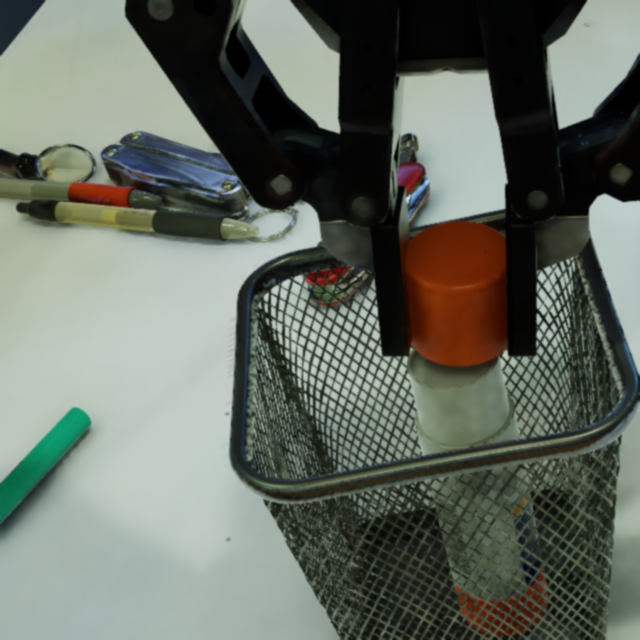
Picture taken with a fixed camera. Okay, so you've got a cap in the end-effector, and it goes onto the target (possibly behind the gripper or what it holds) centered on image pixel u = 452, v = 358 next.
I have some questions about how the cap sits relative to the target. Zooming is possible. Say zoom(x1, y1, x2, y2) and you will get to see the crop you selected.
zoom(350, 200, 600, 450)
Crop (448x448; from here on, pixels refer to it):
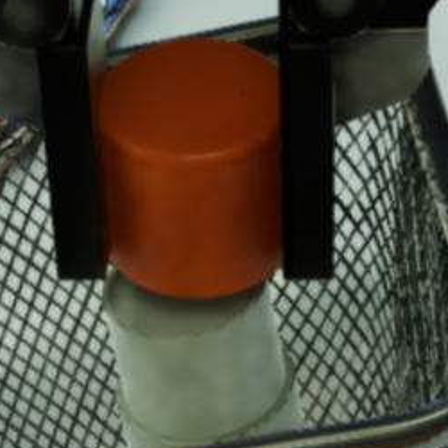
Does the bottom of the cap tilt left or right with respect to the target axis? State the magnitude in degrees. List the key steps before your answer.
Bottom at (200, 232)
20 mm back along its center line: (193, 124)
If it were straight, that would be at (177, 120)
The difference has a component of 14.7 px right
At about 7.33 px/mm, that's 14.7 / 7.33 = 2.0 mm
Its tail end leans asin(2.0 / 20) = 6° that way, so its bottom points left
=> left, 6°
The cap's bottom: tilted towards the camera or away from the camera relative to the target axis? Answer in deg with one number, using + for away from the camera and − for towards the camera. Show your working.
Bottom at (200, 232)
20 mm back along its center line: (193, 124)
If it were straight, that would be at (177, 120)
The difference has a component of 6.1 px towards the camera
At about 4.26 px/mm, that's 6.1 / 4.26 = 1.4 mm
Its tail end leans asin(1.4 / 20) = 4° that way, so its bottom points away from the camera
=> 4
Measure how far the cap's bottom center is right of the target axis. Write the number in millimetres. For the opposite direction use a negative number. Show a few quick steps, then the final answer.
Bottom at (200, 232), target at (183, 284)
Gap along the axis ≈ 6.9 mm
Pushed straight on, it lands at (207, 269)
Its miss has a component of 26.4 px right
Scale that way ≈ 6.97 px/mm
Offset = 26.4 / 6.97 = 3.8 mm
=> 3.8
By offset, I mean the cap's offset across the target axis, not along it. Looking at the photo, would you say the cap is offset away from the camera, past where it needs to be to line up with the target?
Yes
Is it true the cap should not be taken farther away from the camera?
Yes
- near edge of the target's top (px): (194, 338)
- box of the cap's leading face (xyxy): [104, 169, 297, 299]
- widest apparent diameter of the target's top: 165 px
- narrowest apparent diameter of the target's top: 104 px
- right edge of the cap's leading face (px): (296, 220)
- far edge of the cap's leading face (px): (187, 170)
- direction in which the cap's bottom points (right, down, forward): [0.12, 0.74, 0.66]
